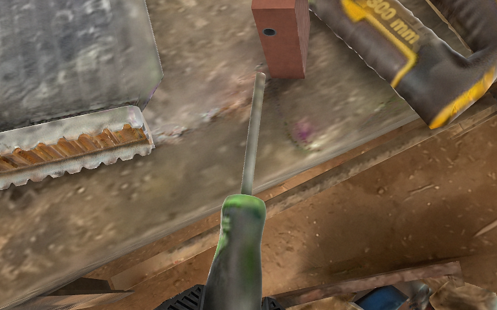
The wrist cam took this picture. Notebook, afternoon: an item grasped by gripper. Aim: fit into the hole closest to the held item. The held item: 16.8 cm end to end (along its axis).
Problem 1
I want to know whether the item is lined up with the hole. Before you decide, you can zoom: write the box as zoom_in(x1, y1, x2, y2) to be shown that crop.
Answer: zoom_in(200, 20, 330, 150)
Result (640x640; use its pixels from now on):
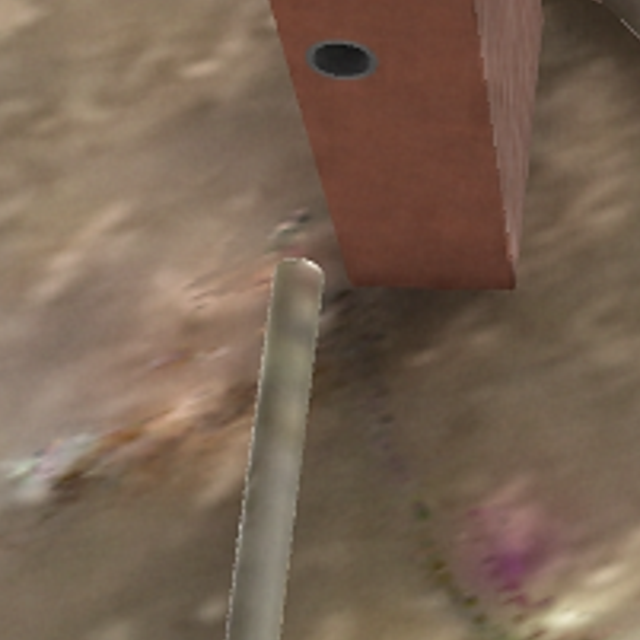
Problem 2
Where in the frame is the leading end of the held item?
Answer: [299, 267]
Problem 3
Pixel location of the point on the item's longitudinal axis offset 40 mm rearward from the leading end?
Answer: [248, 602]
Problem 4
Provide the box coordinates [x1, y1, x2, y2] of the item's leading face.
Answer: [274, 254, 324, 280]
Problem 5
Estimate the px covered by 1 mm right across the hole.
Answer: 8.7
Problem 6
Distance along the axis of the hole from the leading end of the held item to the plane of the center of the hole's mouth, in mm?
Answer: 27 mm
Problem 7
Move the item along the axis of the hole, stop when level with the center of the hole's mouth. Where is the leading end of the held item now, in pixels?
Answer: [328, 57]
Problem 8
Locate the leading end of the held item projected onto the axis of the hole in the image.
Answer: [313, 269]
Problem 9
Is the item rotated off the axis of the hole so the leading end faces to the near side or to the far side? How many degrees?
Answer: far side, 1°
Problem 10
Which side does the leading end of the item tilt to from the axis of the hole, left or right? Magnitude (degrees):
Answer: right, 1°
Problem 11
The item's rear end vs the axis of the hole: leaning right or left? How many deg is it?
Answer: left, 1°
